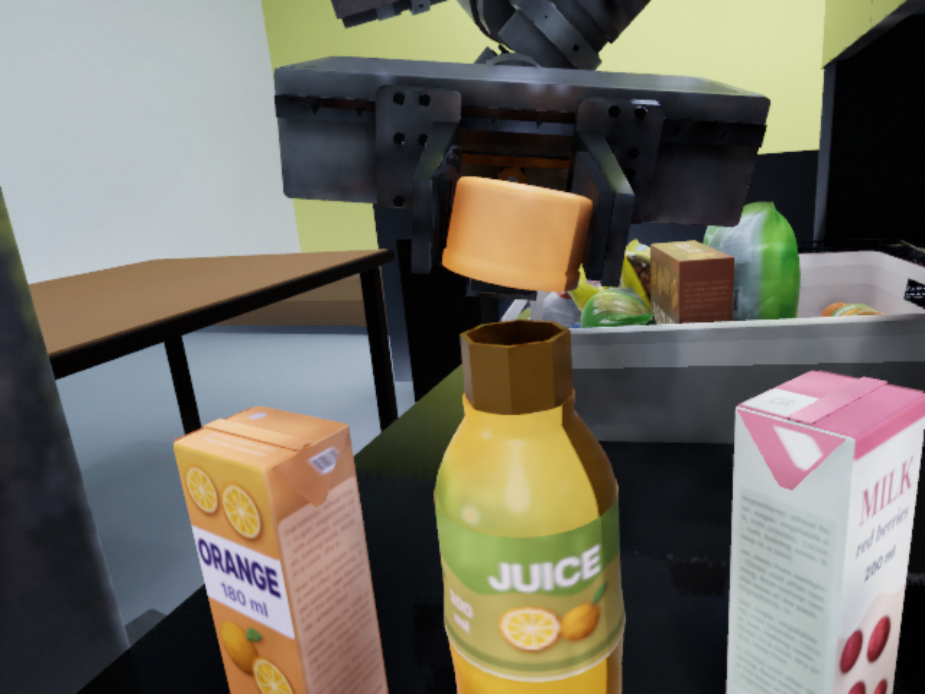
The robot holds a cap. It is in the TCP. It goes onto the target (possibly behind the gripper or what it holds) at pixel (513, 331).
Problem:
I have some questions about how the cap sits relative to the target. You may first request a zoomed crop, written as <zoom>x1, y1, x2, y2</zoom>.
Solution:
<zoom>380, 130, 620, 370</zoom>
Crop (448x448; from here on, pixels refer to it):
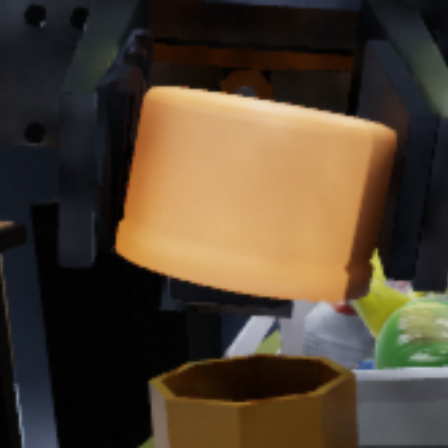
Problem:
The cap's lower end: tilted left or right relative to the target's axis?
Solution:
Left
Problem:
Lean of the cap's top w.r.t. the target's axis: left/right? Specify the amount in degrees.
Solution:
Right, 14.5°
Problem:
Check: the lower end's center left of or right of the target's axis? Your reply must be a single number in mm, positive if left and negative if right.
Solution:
0.0
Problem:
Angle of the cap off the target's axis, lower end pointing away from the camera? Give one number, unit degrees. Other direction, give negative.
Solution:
1.2
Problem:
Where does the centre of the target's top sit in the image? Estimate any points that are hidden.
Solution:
(249, 376)
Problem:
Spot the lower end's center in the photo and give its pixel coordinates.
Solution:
(241, 266)
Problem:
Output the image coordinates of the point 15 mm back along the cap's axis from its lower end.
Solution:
(265, 141)
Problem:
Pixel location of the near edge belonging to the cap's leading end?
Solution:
(242, 293)
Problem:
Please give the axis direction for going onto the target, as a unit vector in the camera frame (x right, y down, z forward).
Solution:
[0.09, 0.96, 0.27]
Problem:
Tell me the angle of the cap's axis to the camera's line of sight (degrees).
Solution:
79.9°
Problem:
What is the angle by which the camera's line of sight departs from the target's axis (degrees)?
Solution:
75.3°
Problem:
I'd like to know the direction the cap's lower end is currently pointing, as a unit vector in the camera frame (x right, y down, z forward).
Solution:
[-0.16, 0.94, 0.30]
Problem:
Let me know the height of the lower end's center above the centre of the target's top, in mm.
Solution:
13.8 mm
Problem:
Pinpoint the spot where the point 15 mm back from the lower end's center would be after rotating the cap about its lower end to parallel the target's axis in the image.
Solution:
(233, 140)
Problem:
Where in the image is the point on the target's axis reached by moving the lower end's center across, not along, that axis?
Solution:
(242, 266)
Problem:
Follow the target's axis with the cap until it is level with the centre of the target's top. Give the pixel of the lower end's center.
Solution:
(249, 377)
